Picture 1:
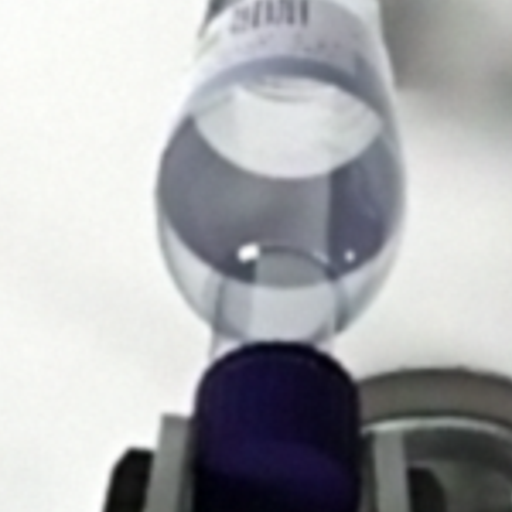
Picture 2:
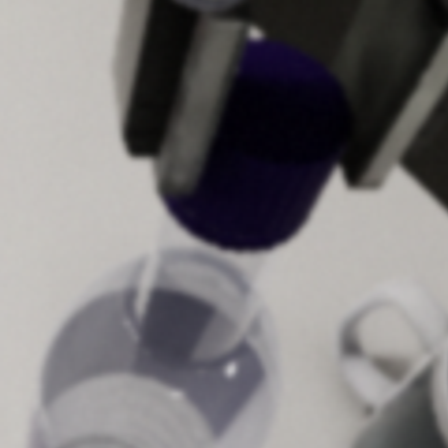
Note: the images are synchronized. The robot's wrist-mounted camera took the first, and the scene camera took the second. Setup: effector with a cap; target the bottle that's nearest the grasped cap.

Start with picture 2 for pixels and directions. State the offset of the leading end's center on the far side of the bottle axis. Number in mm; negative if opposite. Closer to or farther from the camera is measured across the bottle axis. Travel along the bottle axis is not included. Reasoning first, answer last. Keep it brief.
Picture 2: leading end at [233, 188], bottle at [194, 304]
Picture 1: leading end at [277, 400], bottle at [275, 306]
Let g be the gap along the axis, d the offset away from picture 2's camera, and s the offset to the right in picture 2
s ≈ -1.7 mm
In picture 2 it looks 22.8 mm out along the axis: 0.53 g + 0.85 d + 0.01 s = 22.8
In picture 1 it looks 17.2 mm out along the axis: 0.63 g - 0.67 d + 0.4 s = 17.2
Solving: g = 34.2 mm, d = 5.5 mm
Final answer: 5.5
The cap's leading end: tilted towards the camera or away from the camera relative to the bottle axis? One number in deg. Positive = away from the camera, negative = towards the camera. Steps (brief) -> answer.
Leading end at [233, 188]
20 mm back along its center line: [263, 117]
If it were straight, that would be at [262, 118]
The difference has a component of 1.5 px away from the camera
At about 4.2 px/mm, that's 1.5 / 4.2 = 0.4 mm
Its back end leans asin(0.4 / 20) = 1° that way, so its leading end points towards the camera
Final answer: -1
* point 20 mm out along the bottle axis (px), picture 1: [271, 369]
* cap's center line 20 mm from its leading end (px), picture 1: [274, 482]
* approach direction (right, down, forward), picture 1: [0.03, -0.46, 0.89]
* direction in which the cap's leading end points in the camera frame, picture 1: [0.02, -0.45, 0.89]
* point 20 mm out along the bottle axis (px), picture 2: [215, 255]
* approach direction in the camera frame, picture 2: [-0.22, 0.56, 0.80]
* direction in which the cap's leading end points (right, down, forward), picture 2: [-0.23, 0.58, 0.79]
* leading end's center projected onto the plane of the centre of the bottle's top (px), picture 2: [195, 281]
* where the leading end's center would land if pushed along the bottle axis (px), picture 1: [283, 285]
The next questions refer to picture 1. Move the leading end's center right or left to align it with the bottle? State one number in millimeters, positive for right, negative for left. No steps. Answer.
-1.4
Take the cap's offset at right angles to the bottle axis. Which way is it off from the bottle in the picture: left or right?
Right
